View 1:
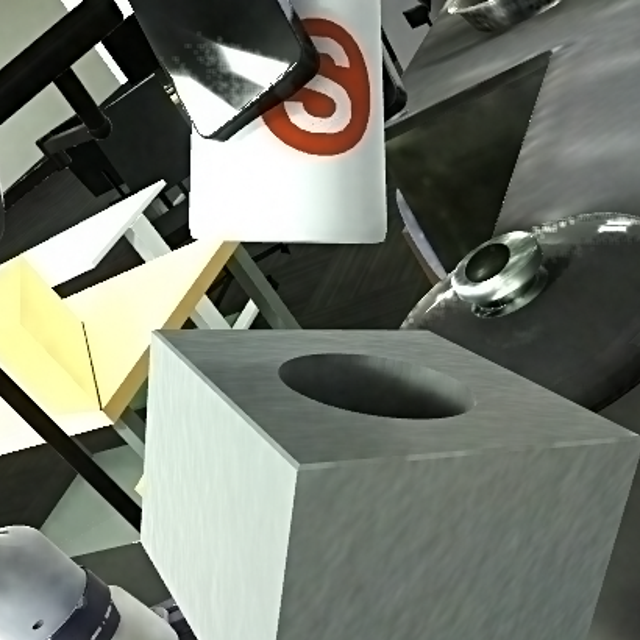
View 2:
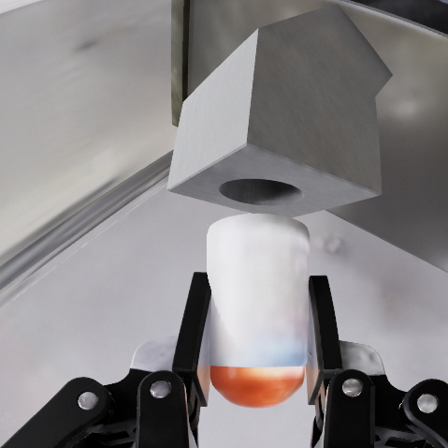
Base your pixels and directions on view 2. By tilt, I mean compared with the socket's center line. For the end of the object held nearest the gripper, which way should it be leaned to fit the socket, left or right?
left
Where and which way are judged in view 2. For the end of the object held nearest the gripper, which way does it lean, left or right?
right
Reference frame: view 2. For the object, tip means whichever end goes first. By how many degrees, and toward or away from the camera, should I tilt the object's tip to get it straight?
10 degrees, toward the camera.
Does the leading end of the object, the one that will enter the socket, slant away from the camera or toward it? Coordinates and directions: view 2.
away
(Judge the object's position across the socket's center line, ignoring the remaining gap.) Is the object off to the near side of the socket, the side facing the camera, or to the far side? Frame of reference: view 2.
near
